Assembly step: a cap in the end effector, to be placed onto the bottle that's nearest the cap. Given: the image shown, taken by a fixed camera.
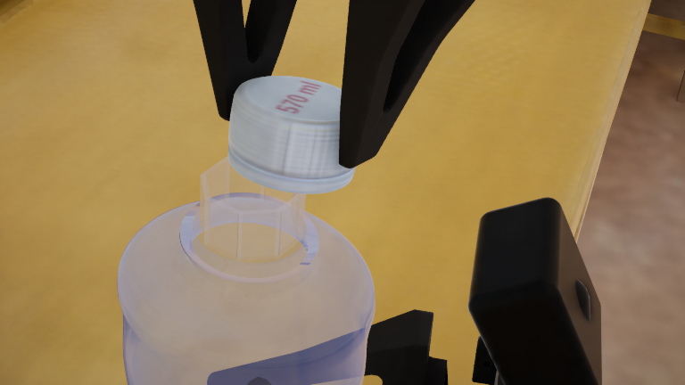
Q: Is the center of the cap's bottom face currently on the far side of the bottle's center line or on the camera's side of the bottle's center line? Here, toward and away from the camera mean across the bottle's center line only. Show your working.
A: Lower end at [290, 165], bottle at [252, 183]
Gap along the axis ≈ 7.4 mm
Pushed straight on, it lands at [289, 189]
Its miss has a component of 4.6 px towards the camera
Scale that way ≈ 2.26 px/mm
Offset = 4.6 / 2.26 = 2.0 mm
Final answer: camera's side

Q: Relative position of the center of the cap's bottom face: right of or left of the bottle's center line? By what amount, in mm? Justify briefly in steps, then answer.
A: Lower end at [290, 165], bottle at [252, 183]
Gap along the axis ≈ 7.4 mm
Pushed straight on, it lands at [289, 189]
Its miss has a component of 36.5 px right
Scale that way ≈ 3.91 px/mm
Offset = 36.5 / 3.91 = 9.3 mm
Final answer: right, 9.3 mm

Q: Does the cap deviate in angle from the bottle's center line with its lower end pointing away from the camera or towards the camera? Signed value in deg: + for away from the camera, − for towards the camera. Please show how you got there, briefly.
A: If it were straight, the cap would be seen about 56° from end-on
It's seen about 66° from end-on
Its tail end leans 66 - 56 = 10° away from the camera, so its lower end points towards the camera
Final answer: -10

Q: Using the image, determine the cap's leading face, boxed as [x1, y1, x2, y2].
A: [227, 139, 352, 194]

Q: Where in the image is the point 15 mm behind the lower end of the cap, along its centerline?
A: [299, 111]

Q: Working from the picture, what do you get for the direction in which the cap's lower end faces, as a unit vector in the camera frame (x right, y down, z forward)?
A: [-0.17, 0.89, 0.42]

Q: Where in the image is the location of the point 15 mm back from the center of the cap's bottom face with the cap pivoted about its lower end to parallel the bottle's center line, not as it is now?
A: [293, 115]

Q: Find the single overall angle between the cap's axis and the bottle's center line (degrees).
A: 11°
